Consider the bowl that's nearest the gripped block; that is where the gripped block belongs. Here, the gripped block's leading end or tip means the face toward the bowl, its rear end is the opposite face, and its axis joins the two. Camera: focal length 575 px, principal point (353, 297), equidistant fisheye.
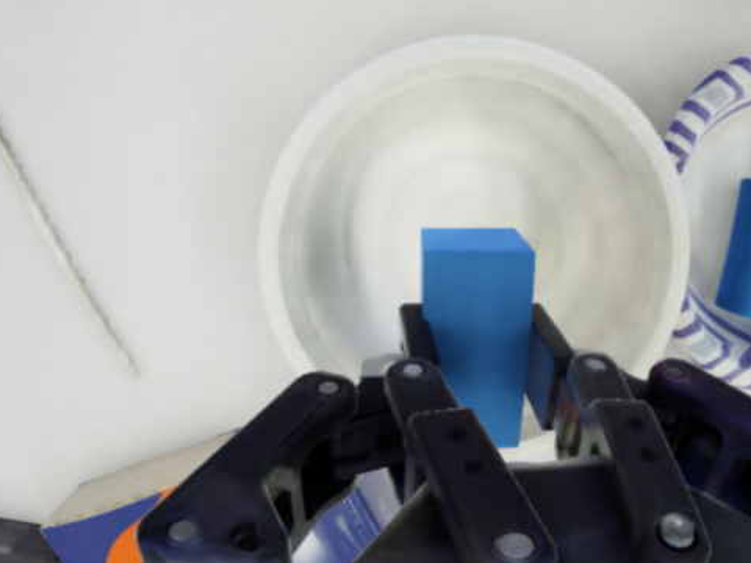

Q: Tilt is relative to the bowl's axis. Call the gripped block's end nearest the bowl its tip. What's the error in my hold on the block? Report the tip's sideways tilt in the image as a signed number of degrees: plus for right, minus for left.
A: -3°
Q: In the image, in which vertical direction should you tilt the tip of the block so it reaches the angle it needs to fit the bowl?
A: Down
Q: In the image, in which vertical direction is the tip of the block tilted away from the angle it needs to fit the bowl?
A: Up
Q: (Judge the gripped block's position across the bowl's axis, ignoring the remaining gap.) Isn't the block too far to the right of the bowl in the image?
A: No
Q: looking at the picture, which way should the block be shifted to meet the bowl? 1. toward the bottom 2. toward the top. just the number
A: 2
